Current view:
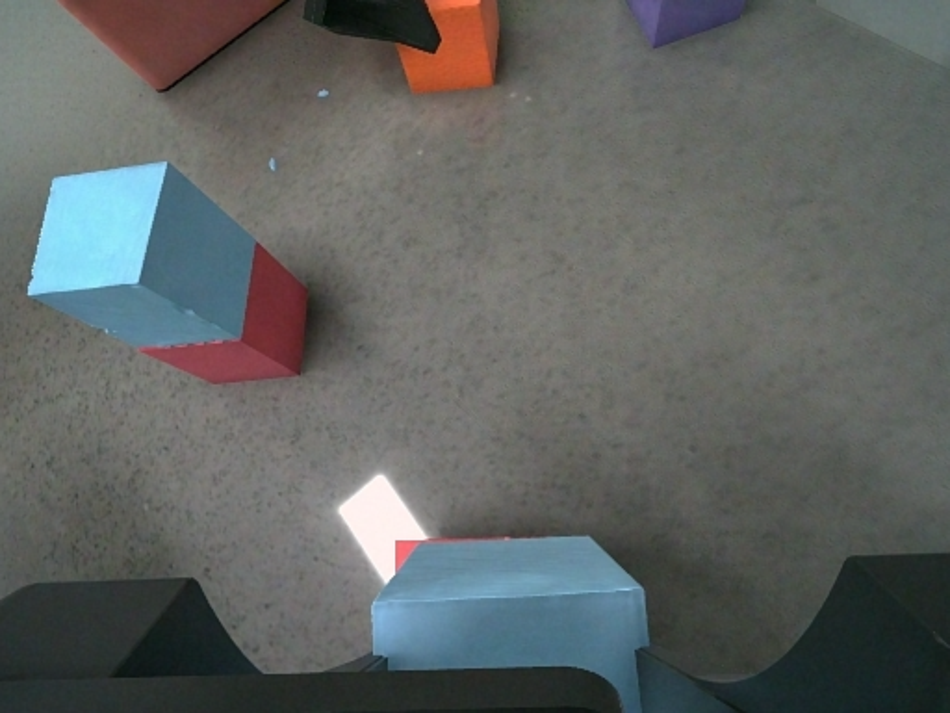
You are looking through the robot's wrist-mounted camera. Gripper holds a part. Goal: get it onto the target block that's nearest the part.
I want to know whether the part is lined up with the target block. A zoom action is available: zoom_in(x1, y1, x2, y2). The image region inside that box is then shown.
zoom_in(210, 253, 670, 713)
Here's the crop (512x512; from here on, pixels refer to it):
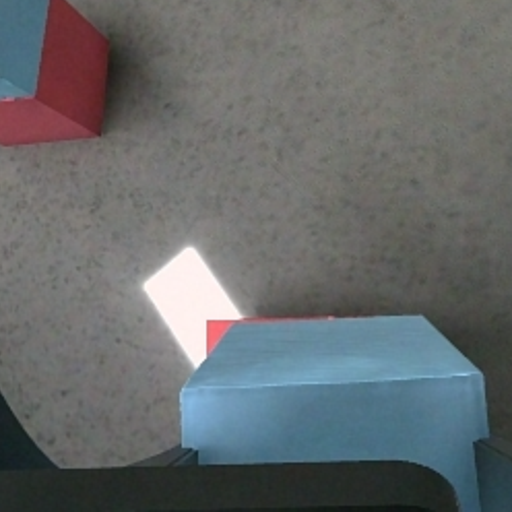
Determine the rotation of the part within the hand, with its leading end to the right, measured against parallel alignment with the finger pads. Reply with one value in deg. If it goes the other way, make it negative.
-1
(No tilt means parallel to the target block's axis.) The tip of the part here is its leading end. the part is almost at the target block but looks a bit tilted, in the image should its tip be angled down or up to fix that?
its tip should be angled down.
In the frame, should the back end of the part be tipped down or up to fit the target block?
up
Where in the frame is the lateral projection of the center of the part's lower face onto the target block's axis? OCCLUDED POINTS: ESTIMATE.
(280, 420)
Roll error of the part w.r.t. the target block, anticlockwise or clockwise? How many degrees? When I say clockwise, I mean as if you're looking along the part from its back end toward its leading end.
0°
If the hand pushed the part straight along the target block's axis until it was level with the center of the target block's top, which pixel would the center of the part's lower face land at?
(335, 412)
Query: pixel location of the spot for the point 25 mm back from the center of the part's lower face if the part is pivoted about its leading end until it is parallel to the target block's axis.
(319, 436)
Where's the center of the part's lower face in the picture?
(330, 419)
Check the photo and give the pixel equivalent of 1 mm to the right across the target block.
2.9
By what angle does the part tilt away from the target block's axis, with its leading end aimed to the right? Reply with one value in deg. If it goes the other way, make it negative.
-9
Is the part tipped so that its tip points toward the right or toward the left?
Its tip points toward the left.
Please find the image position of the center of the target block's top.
(288, 412)
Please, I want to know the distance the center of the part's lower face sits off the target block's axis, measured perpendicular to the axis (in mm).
16 mm
